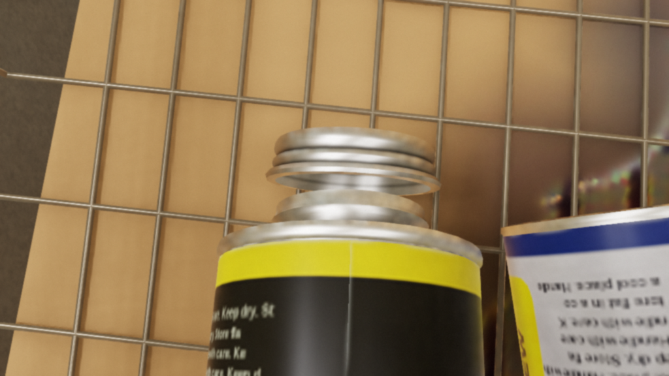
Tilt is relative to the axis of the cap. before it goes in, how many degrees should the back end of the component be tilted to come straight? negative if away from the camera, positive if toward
-12°
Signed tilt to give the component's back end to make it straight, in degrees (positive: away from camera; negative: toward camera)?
+12°
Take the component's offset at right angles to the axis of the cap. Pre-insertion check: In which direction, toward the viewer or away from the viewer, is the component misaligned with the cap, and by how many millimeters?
Toward the viewer, 4.7 mm
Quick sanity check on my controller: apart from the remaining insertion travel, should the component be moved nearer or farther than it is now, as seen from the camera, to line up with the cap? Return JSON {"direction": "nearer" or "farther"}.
{"direction": "farther"}
